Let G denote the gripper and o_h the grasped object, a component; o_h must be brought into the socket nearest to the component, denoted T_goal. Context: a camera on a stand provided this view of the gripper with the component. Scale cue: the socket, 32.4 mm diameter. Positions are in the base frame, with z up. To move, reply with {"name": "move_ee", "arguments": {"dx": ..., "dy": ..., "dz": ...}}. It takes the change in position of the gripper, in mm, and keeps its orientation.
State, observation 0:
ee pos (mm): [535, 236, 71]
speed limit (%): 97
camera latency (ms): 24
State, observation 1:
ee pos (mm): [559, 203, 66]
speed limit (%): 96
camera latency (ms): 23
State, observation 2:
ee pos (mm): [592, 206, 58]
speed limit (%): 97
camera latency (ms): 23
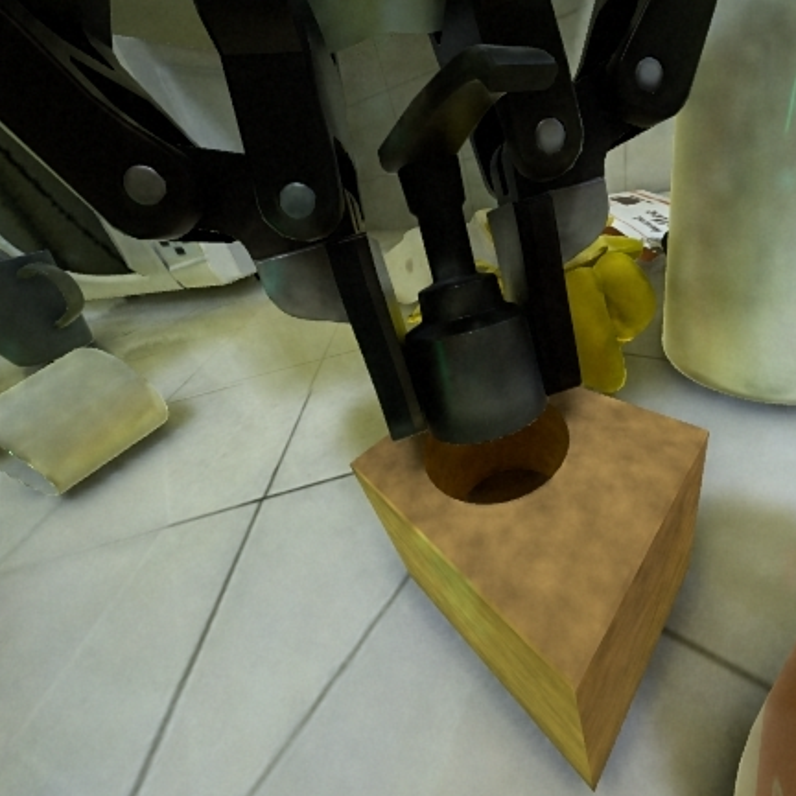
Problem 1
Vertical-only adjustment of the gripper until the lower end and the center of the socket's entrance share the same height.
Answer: {"name": "move_ee", "arguments": {"dx": 0, "dy": 0, "dz": -6}}
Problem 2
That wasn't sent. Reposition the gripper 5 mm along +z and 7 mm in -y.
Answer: {"name": "move_ee", "arguments": {"dx": 0, "dy": -7, "dz": 5}}
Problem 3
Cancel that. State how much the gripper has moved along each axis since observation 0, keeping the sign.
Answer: [57, -30, -13]
